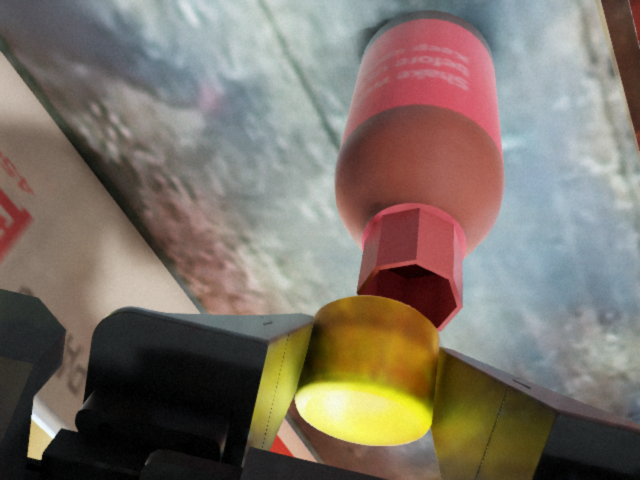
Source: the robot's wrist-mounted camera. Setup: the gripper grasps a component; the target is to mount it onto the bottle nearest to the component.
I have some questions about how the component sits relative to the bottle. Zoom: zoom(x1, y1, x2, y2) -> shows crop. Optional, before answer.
zoom(210, 180, 470, 440)
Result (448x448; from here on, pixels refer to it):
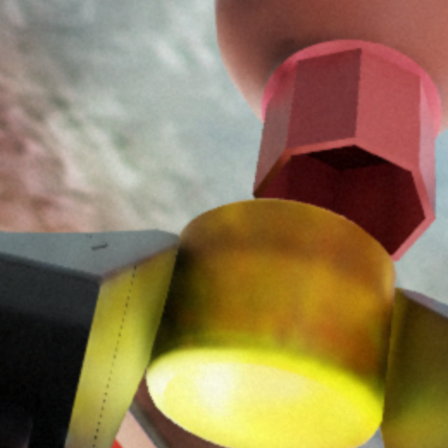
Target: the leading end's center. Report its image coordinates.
[286, 255]
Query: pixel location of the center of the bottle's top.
[343, 206]
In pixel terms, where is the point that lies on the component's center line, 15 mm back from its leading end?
[272, 340]
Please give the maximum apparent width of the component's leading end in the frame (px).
213
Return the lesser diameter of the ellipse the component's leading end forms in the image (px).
114
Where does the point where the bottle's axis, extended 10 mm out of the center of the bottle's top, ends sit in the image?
[340, 251]
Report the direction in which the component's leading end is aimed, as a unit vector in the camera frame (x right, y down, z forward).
[0.19, -0.76, 0.62]
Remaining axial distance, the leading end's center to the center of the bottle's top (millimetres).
8.0 mm
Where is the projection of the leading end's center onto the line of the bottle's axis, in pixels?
[340, 242]
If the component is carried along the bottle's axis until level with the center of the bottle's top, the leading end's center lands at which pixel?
[290, 219]
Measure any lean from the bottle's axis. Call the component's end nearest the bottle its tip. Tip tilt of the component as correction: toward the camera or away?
As correction, the tip should be tilted 12° away from the camera.
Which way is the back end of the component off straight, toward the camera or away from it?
Away from the camera, by 12°.
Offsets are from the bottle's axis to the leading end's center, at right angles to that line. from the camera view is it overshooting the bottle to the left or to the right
to the left
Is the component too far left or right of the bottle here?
left
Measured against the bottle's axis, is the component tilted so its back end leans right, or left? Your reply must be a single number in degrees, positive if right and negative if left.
-3
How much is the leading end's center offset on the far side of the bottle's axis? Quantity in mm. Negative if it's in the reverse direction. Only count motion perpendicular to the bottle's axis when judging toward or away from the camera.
+4.1
